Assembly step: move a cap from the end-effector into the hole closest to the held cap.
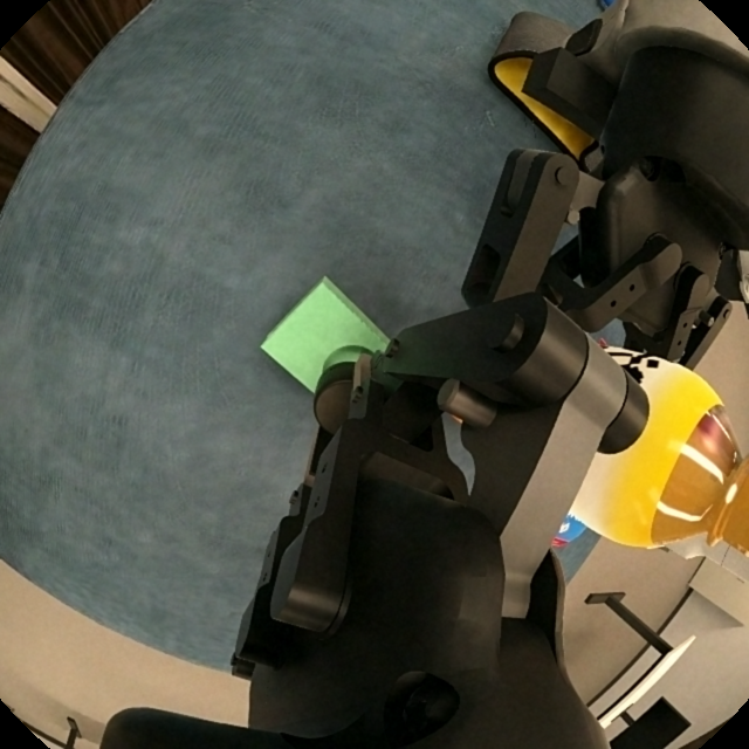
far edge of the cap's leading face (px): (349, 418)
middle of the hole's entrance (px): (352, 374)
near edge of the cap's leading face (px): (348, 360)
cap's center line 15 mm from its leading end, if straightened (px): (349, 408)
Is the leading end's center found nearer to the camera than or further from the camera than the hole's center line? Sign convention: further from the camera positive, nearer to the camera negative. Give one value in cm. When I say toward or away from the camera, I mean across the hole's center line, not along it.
-0.2
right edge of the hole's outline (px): (383, 373)
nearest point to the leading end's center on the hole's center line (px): (353, 394)
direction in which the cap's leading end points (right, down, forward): [-0.05, -0.43, 0.90]
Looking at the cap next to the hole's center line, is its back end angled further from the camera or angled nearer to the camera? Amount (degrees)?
0 degrees
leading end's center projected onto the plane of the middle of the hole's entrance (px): (348, 371)
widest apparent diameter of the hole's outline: 62 px
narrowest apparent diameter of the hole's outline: 55 px
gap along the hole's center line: 2.1 cm
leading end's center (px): (348, 390)
